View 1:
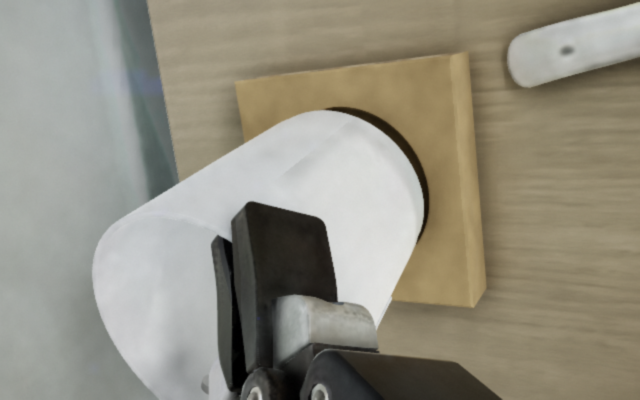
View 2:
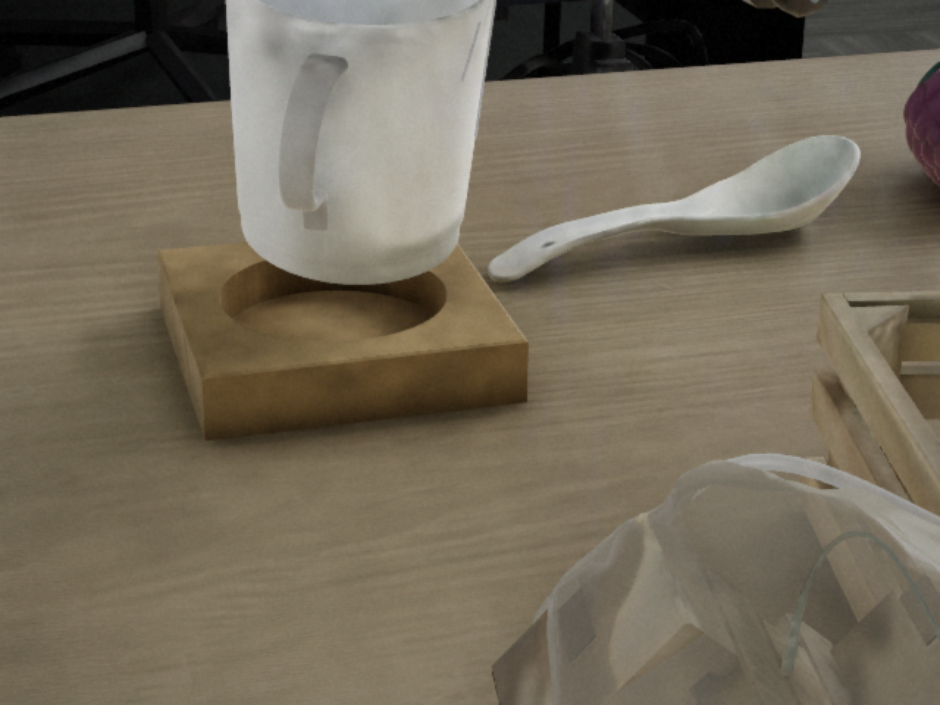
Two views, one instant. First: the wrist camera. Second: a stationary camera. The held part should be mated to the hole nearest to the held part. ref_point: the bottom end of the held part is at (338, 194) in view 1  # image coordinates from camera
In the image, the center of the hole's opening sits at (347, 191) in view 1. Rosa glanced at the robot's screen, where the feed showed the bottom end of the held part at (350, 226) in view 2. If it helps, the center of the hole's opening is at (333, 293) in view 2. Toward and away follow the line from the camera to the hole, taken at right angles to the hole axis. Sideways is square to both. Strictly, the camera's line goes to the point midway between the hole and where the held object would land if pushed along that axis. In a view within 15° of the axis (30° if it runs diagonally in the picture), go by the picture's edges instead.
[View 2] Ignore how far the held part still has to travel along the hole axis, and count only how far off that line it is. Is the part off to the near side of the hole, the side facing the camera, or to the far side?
far

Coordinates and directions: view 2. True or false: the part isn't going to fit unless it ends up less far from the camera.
True

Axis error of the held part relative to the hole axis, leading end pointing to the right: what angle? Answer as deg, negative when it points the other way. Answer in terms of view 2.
-3

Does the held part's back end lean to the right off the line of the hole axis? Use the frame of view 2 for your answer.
yes

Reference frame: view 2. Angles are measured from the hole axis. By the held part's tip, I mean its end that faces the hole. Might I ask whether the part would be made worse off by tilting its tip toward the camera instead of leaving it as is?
No

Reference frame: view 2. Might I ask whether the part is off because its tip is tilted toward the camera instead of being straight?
No
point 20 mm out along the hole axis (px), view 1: (323, 205)
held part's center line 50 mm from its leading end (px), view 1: (269, 267)
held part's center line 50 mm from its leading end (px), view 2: (357, 75)
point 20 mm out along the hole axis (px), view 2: (332, 231)
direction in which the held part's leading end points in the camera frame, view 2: [-0.07, 0.81, 0.58]
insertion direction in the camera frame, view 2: [-0.01, 0.90, 0.43]
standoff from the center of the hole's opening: 19 mm
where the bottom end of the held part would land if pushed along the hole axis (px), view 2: (351, 285)
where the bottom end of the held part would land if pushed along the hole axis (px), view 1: (360, 180)
